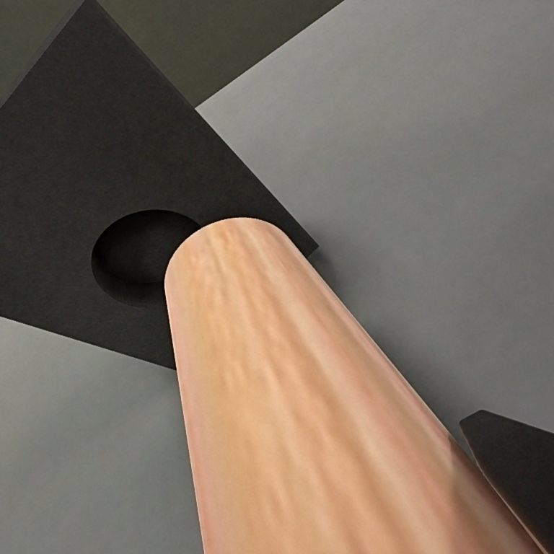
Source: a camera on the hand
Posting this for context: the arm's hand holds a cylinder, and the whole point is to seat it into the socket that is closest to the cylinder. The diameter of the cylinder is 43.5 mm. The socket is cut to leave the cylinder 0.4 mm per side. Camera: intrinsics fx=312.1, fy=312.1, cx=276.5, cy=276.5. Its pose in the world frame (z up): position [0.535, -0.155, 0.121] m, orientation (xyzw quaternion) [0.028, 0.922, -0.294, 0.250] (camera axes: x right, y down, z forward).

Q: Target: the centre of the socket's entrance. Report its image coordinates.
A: (157, 263)
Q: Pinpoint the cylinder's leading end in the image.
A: (235, 279)
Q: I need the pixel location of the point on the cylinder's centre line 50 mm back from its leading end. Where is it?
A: (298, 417)
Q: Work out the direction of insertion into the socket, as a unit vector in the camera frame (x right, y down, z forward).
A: [-0.42, -0.56, 0.71]
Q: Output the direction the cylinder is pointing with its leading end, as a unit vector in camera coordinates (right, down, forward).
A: [-0.36, -0.56, 0.75]
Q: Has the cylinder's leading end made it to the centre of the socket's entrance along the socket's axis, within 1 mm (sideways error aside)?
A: No
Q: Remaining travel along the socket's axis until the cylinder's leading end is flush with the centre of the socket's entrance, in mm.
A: 31.4 mm
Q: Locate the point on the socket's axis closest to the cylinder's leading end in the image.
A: (172, 315)
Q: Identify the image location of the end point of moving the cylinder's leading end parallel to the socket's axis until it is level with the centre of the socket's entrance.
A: (209, 234)
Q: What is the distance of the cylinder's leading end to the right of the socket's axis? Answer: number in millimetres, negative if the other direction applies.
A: 22.4
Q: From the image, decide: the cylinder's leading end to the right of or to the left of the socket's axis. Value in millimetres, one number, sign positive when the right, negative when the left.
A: 22.4
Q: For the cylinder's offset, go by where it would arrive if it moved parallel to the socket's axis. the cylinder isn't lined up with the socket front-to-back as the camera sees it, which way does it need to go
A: back, away from the camera
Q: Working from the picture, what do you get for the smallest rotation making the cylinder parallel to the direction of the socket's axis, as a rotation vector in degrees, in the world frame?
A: [-3, -2, 3]
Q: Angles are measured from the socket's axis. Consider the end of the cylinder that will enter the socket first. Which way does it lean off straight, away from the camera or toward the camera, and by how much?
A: Away from the camera, 2°
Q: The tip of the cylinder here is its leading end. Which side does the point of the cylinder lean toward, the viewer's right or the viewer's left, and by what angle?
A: The viewer's right, 4°
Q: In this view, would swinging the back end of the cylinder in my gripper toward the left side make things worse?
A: Yes
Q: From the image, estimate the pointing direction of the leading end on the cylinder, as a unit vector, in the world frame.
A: [0.53, -0.84, -0.06]
